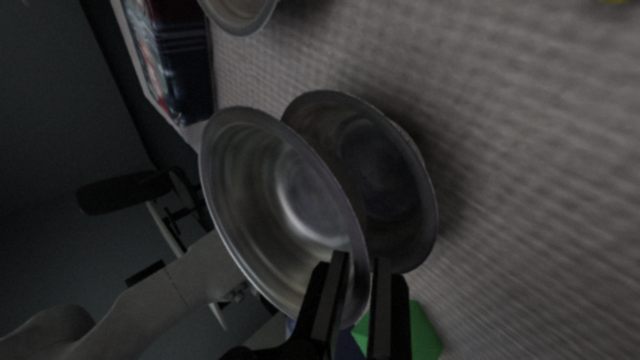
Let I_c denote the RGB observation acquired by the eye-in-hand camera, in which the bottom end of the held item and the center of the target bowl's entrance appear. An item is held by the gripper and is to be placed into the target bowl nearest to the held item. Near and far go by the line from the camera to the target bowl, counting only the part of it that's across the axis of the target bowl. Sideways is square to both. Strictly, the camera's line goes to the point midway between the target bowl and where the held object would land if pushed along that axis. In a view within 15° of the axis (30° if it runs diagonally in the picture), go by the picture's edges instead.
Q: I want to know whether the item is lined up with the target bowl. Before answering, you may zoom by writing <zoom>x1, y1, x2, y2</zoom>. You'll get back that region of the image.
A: <zoom>190, 30, 480, 320</zoom>
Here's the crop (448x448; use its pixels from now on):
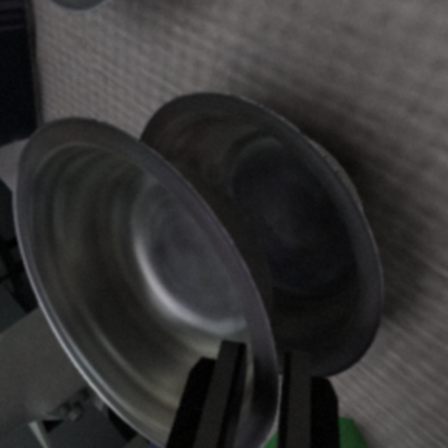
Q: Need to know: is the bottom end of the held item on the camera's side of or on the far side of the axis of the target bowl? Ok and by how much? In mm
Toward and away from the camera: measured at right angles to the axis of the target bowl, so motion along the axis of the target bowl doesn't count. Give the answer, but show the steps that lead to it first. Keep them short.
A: Leading end at [194, 256], target bowl at [229, 248]
Gap along the axis ≈ 11.2 mm
Pushed straight in, it lands at [211, 244]
Its miss has a component of 12.2 px away from the camera
Scale that way ≈ 1.31 px/mm
Offset = 12.2 / 1.31 = 9.3 mm
Final answer: 9.3 mm to the far side
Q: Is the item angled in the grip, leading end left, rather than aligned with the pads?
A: no
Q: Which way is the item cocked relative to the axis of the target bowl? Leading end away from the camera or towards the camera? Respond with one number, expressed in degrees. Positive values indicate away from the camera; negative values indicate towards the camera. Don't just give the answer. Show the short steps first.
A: Leading end at [194, 256]
30 mm back along its center line: [145, 287]
If it were straight, that would be at [141, 291]
The difference has a component of 4.7 px towards the camera
At about 1.02 px/mm, that's 4.7 / 1.02 = 4.6 mm
Its tail end leans asin(4.6 / 30) = 9° that way, so its leading end points away from the camera
Final answer: 9
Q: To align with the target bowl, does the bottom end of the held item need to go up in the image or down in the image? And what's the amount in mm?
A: 6.0 mm down
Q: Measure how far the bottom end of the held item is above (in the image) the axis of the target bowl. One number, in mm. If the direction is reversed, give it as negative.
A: 6.0
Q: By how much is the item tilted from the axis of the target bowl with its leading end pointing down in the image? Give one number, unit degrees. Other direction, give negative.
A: 1
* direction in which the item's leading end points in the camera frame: [0.63, -0.36, 0.69]
